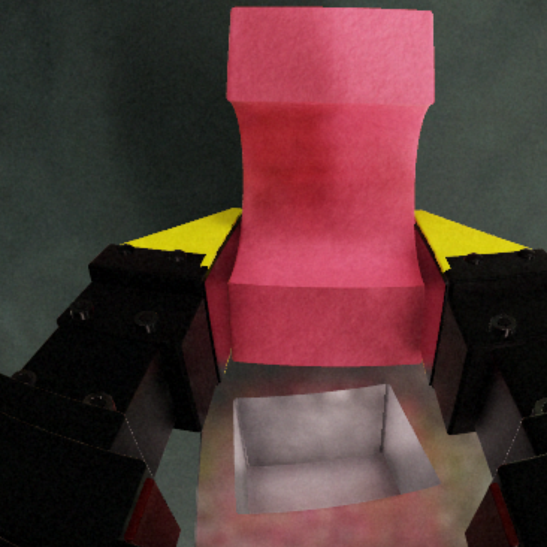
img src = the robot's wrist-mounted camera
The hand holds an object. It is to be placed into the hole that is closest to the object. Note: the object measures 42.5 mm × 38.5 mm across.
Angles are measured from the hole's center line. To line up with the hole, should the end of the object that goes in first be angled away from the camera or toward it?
away

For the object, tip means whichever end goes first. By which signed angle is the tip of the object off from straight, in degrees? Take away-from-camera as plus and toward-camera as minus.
-7°

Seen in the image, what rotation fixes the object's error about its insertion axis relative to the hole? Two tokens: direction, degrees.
anticlockwise 10

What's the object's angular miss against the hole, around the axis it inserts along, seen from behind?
10 degrees clockwise

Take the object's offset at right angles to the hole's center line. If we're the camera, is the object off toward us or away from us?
away from us

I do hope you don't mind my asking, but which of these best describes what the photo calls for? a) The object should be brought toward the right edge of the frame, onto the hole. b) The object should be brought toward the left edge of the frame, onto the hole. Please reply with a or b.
b

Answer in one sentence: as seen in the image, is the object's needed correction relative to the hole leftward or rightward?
Its needed correction is leftward.

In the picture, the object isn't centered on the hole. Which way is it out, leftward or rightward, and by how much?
Rightward, 0.7 mm
